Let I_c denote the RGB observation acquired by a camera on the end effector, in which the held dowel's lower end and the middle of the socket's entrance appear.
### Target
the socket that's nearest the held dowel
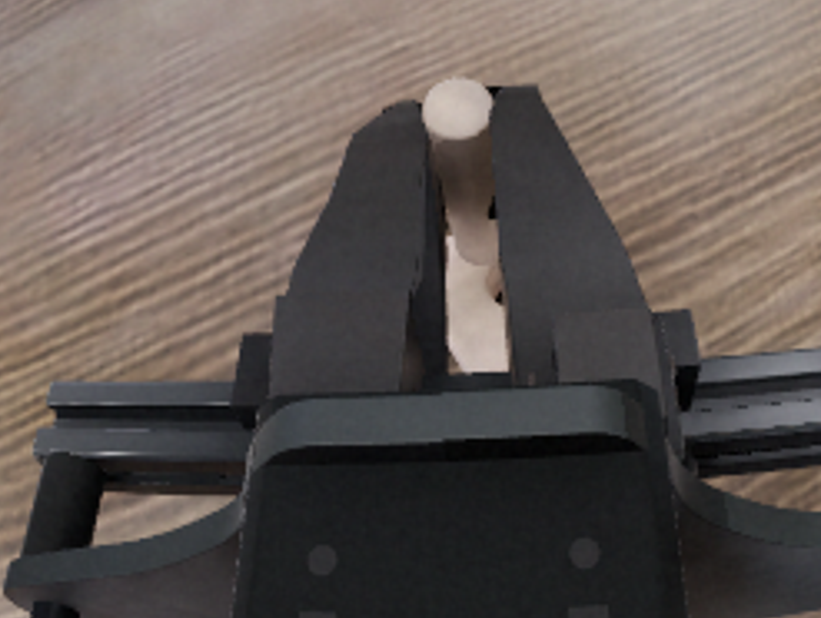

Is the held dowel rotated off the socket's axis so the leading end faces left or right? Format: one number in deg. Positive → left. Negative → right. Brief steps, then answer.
Leading end at x=480, y=241
30 mm back along its center line: x=467, y=169
If it were straight, that would be at x=464, y=162
The difference has a component of 1.2 px right
At about 6.98 px/mm, that's 1.2 / 6.98 = 0.2 mm
Its top leans asin(0.2 / 30) = 0° that way
Final answer: 0
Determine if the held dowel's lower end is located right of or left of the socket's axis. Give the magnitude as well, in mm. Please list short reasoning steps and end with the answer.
Leading end at x=480, y=241, socket at x=514, y=281
Gap along the axis ≈ 3.9 mm
Pushed straight in, it lands at x=482, y=250
Its miss has a component of 27.1 px left
Scale that way ≈ 5.69 px/mm
Offset = 27.1 / 5.69 = 4.8 mm
Final answer: left, 4.8 mm
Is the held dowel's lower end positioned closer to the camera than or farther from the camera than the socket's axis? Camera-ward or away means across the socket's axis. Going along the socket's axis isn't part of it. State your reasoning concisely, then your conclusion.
Leading end at x=480, y=241, socket at x=514, y=281
Gap along the axis ≈ 3.9 mm
Pushed straight in, it lands at x=482, y=250
Its miss has a component of 35.5 px farther from the camera
Scale that way ≈ 5.3 px/mm
Offset = 35.5 / 5.3 = 6.7 mm
Final answer: farther
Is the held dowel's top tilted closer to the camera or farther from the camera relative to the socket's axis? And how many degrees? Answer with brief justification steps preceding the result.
Leading end at x=480, y=241
30 mm back along its center line: x=467, y=169
If it were straight, that would be at x=464, y=162
The difference has a component of 6.7 px closer to the camera
At about 6.19 px/mm, that's 6.7 / 6.19 = 1.1 mm
Its top leans asin(1.1 / 30) = 2° that way, so its leading end points farther from the camera
Final answer: closer, 2 degrees
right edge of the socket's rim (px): x=543, y=276
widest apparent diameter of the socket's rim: 57 px
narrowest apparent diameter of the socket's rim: 53 px
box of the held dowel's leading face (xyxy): [455, 218, 506, 266]
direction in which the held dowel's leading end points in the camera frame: [0.10, 0.39, 0.92]
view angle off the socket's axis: 20 degrees
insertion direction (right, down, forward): [0.11, 0.42, 0.90]
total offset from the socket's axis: 8.2 mm
